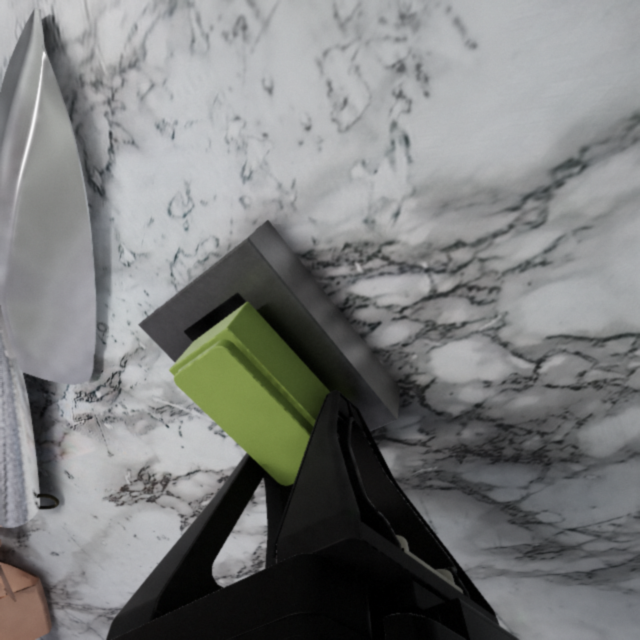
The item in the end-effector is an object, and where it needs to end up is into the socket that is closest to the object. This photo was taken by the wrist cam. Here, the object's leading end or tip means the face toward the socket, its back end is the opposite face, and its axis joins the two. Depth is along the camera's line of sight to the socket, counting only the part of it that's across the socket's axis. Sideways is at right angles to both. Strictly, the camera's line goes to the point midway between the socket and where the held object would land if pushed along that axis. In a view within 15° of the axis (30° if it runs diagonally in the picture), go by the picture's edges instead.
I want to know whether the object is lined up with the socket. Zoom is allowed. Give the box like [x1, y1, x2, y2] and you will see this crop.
[90, 190, 440, 540]
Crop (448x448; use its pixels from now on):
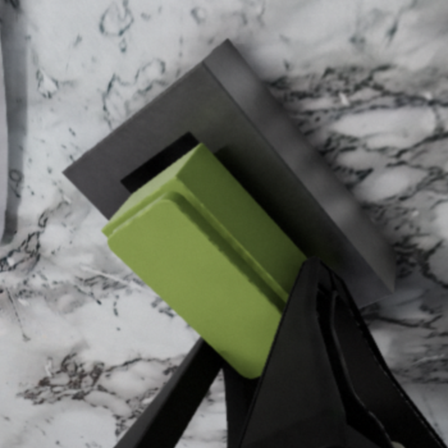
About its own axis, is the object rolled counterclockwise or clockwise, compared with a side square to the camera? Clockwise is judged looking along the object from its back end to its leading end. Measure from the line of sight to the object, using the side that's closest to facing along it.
clockwise
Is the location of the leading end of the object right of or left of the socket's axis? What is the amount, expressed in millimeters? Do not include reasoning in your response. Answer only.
6 mm right
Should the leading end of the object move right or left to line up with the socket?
left
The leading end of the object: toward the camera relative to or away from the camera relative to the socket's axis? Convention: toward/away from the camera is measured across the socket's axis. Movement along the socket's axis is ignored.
toward
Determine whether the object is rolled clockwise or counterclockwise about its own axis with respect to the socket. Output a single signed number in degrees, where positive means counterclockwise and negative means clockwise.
1.5
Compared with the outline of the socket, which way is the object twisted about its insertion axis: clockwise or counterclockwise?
It's twisted counterclockwise.
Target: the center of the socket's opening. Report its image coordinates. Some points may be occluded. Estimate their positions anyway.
[220, 232]
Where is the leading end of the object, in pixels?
[237, 244]
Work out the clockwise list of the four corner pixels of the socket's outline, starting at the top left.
[119, 181], [189, 130], [320, 282], [246, 316]
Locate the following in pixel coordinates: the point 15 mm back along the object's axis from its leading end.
[221, 277]
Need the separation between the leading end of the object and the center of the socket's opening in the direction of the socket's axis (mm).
7
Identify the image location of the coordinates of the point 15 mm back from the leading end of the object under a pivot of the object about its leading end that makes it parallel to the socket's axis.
[221, 277]
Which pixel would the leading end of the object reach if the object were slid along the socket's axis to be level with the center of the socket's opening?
[244, 231]
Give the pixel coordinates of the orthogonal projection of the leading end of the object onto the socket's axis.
[212, 246]
